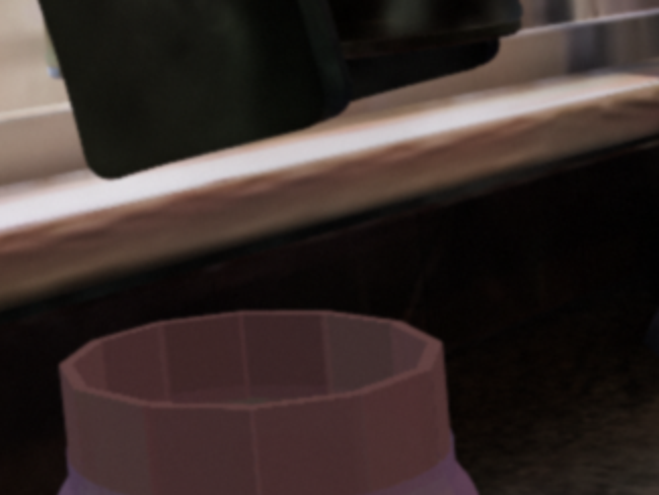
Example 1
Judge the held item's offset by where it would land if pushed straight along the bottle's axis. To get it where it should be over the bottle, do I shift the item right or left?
left

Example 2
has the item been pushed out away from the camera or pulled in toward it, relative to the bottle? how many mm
pulled in toward the camera, 3.6 mm
